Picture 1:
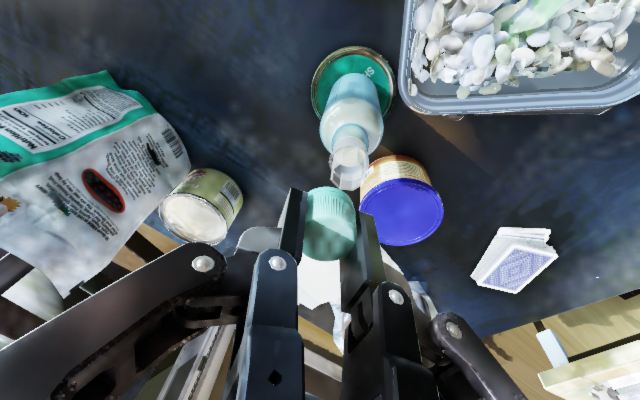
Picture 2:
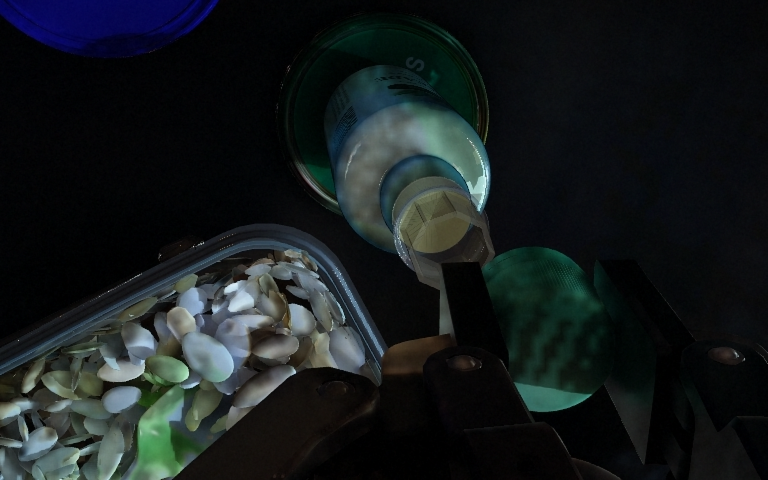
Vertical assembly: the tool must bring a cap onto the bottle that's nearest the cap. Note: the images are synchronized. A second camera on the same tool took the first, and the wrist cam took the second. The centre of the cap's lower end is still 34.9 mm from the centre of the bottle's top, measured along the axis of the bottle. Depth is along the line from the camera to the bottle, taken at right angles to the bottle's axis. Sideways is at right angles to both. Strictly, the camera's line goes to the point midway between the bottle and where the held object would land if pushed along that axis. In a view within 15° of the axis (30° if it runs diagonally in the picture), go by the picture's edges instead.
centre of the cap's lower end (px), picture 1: (326, 209)
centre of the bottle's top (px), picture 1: (348, 175)
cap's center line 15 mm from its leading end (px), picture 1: (326, 231)
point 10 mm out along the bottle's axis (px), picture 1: (347, 185)
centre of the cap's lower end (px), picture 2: (528, 303)
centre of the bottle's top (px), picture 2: (452, 252)
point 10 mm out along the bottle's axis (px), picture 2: (460, 267)
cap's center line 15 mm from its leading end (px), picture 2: (542, 338)
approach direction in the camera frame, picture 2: [-0.11, -0.32, 0.94]
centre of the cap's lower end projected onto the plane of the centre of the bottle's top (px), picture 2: (490, 246)
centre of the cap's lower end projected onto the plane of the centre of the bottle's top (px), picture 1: (332, 171)
